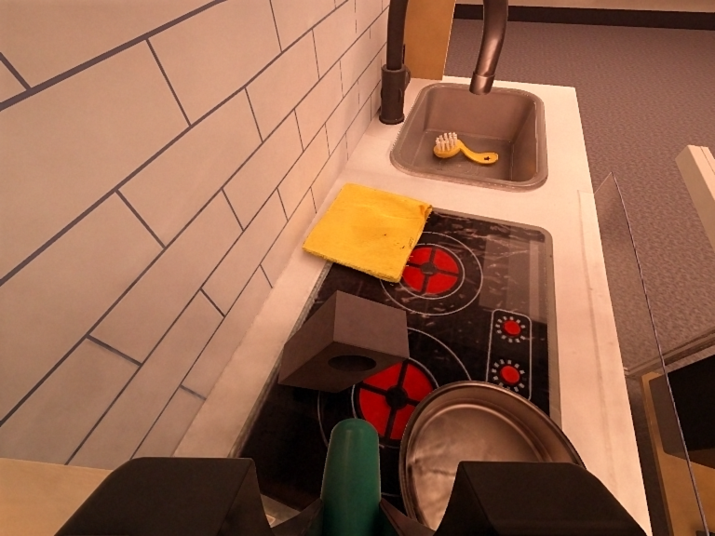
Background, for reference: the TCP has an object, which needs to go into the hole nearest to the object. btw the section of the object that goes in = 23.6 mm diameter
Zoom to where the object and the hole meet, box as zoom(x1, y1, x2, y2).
zoom(210, 256, 490, 536)
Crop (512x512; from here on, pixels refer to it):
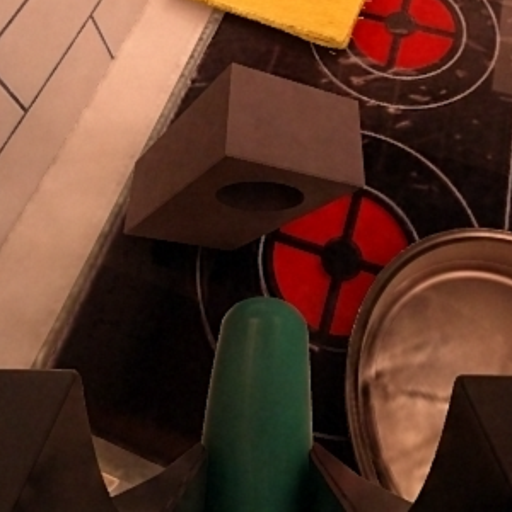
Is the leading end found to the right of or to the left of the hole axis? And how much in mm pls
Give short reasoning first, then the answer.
Leading end at [265, 299], hole at [259, 197]
Gap along the axis ≈ 25.8 mm
Pushed straight in, it lands at [267, 203]
Its miss has a component of 7.7 px right
Scale that way ≈ 3.43 px/mm
Offset = 7.7 / 3.43 = 2.2 mm
Final answer: right, 2.2 mm
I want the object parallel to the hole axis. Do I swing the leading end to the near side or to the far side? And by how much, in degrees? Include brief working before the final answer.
If it were straight, the object would be seen about 81° from end-on
It's seen about 75° from end-on
Its back end leans 81 - 75 = 6° to the near side, so its leading end points to the far side
Final answer: near side, 6 degrees
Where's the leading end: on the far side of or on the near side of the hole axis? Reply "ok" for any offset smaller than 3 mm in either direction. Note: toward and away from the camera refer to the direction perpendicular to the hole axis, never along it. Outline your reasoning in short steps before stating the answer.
Leading end at [265, 299], hole at [259, 197]
Gap along the axis ≈ 25.8 mm
Pushed straight in, it lands at [267, 203]
Its miss has a component of 5.8 px to the far side
Scale that way ≈ 1.13 px/mm
Offset = 5.8 / 1.13 = 5.1 mm
Final answer: far side
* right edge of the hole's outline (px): [304, 198]
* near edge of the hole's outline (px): [260, 181]
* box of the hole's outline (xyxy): [215, 181, 304, 211]
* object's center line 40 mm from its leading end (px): [258, 495]
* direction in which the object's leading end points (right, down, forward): [0.03, -0.75, 0.66]
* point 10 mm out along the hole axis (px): [258, 233]
